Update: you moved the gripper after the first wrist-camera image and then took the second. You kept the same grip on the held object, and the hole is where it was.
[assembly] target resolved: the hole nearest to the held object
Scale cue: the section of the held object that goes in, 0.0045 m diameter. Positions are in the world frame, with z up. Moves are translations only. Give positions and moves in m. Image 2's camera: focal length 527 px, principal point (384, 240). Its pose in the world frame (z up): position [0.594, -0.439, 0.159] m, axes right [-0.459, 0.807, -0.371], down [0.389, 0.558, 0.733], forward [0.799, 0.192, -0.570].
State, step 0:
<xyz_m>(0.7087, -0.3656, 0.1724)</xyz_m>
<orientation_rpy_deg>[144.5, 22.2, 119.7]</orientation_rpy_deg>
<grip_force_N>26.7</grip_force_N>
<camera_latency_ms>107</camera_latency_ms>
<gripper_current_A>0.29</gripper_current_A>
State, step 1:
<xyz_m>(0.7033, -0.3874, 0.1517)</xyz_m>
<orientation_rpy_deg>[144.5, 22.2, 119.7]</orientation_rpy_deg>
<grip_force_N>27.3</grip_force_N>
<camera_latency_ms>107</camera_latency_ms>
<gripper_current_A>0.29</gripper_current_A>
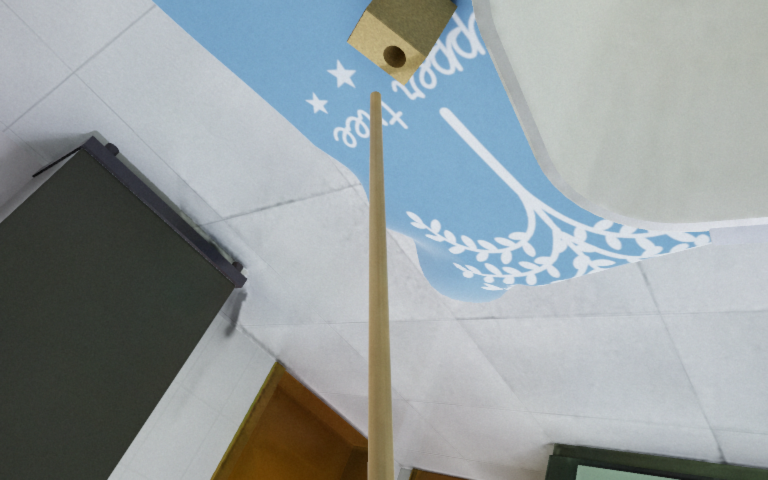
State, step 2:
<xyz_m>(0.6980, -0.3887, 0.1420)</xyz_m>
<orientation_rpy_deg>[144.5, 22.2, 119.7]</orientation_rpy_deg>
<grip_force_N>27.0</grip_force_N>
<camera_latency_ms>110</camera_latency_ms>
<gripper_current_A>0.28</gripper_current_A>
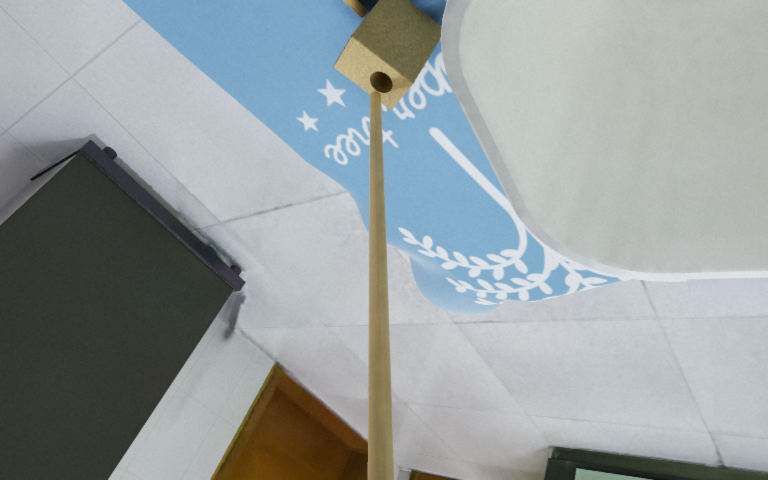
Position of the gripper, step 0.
(0.7087, -0.3656, 0.1724)
